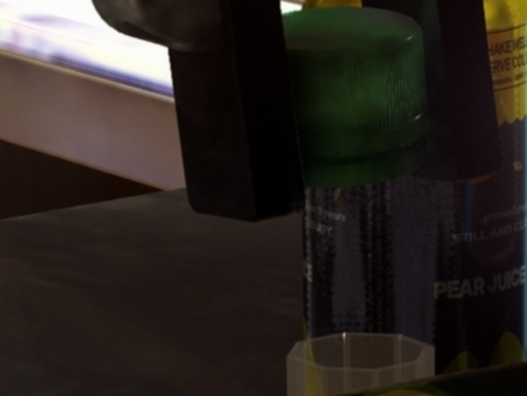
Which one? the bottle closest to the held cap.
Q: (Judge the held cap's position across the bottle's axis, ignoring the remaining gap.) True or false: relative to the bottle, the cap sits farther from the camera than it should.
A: True
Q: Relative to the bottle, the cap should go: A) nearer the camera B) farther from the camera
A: A
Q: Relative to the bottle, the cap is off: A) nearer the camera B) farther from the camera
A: B
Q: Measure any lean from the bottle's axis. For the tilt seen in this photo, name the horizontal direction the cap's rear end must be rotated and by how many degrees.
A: Right, 2°
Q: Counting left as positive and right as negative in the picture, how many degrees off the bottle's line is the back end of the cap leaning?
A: 2°
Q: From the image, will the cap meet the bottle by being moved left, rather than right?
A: No
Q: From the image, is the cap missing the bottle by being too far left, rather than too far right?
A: Yes
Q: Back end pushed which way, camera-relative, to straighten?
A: Away from the camera.
